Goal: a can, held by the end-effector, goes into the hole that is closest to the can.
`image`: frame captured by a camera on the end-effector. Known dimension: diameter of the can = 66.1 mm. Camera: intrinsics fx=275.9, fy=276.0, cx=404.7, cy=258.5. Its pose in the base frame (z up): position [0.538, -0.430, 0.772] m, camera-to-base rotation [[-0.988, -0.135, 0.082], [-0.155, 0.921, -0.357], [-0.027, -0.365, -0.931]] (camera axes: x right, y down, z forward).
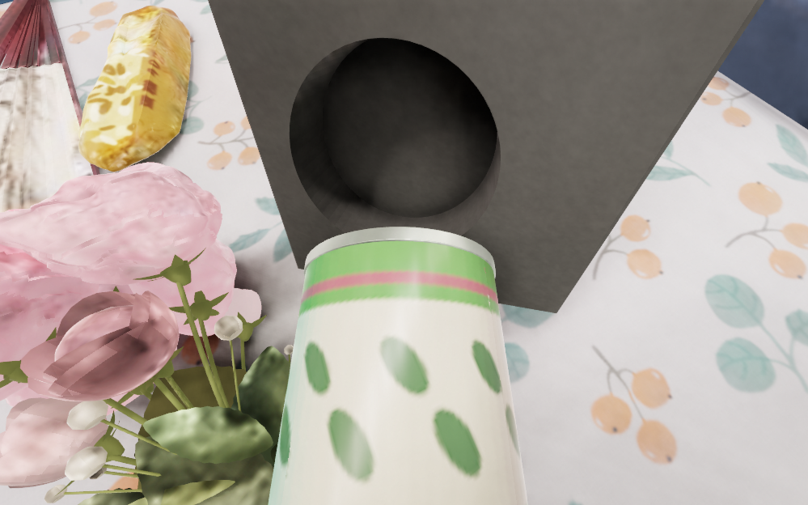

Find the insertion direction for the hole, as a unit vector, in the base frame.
[-0.05, -0.90, -0.44]
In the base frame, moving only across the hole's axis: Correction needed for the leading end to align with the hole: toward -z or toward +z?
+z
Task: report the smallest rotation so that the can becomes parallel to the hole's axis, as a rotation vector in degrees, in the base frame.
[22, 4, -12]
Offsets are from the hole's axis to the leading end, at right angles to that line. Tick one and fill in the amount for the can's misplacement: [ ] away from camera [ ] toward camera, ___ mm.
Away from camera, 27.7 mm
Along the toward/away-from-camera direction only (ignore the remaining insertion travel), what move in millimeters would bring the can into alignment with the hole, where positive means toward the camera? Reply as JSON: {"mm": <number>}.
{"mm": 27.7}
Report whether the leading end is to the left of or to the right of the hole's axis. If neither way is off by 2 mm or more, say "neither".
right
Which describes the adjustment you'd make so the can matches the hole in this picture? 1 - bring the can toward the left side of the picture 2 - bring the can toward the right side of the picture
1
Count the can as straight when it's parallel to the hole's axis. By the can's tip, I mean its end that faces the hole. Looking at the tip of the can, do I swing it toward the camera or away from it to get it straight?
Away
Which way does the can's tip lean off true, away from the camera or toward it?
Toward
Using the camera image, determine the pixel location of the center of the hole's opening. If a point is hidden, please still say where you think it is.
[389, 171]
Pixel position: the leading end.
[400, 273]
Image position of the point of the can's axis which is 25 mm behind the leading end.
[399, 344]
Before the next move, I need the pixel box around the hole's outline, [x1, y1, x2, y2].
[289, 37, 500, 251]
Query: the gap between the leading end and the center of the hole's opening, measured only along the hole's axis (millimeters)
15.6 mm
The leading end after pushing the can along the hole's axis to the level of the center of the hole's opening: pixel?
[408, 247]
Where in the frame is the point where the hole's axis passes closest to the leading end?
[376, 195]
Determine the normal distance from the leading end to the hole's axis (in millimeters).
32.3 mm
